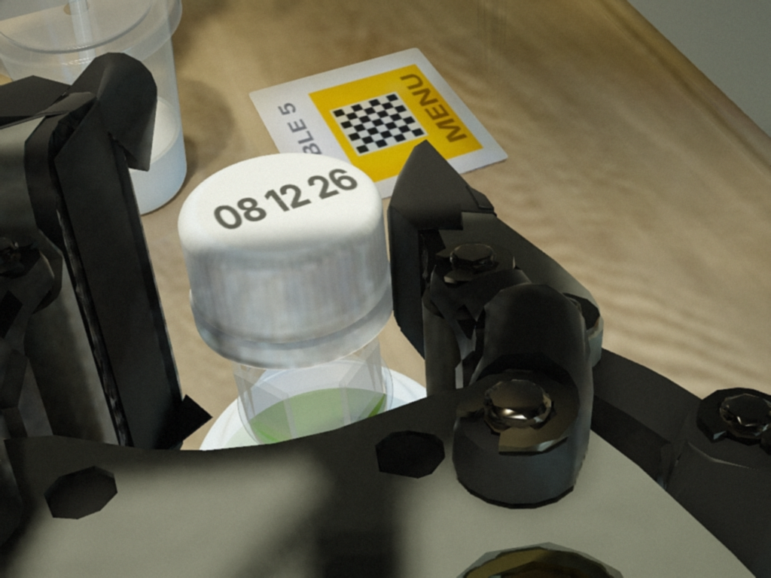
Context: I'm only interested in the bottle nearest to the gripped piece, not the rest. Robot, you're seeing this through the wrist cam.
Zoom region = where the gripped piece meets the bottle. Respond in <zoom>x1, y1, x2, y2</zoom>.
<zoom>110, 70, 520, 480</zoom>
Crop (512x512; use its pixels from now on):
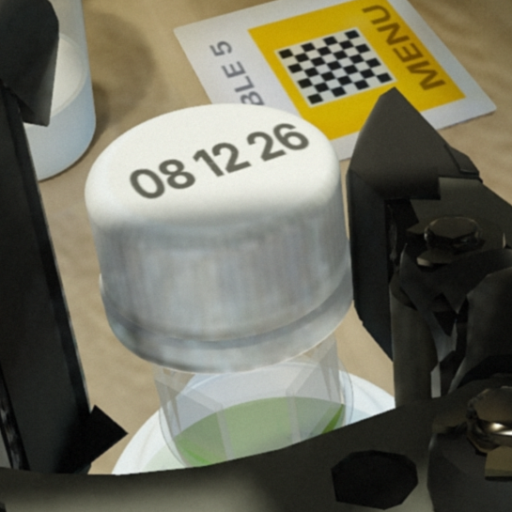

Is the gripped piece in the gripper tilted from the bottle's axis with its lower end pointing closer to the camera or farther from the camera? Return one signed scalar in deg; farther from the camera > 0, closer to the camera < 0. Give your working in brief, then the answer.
If it were straight, the gripped piece would be seen about 39° from end-on
It's seen about 50° from end-on
Its rear end leans 50 - 39 = 11° farther from the camera, so its lower end points closer to the camera
So: -11

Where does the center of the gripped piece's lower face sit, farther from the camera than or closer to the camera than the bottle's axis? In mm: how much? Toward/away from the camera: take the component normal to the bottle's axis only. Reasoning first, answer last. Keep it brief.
Lower end at [232, 297], bottle at [239, 329]
Gap along the axis ≈ 9.1 mm
Pushed straight on, it lands at [240, 338]
Its miss has a component of 9.7 px closer to the camera
Scale that way ≈ 5.85 px/mm
Offset = 9.7 / 5.85 = 1.7 mm
So: closer, 1.7 mm

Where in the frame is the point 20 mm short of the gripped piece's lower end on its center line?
[212, 169]

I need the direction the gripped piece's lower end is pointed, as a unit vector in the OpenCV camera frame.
[0.06, 0.77, 0.63]
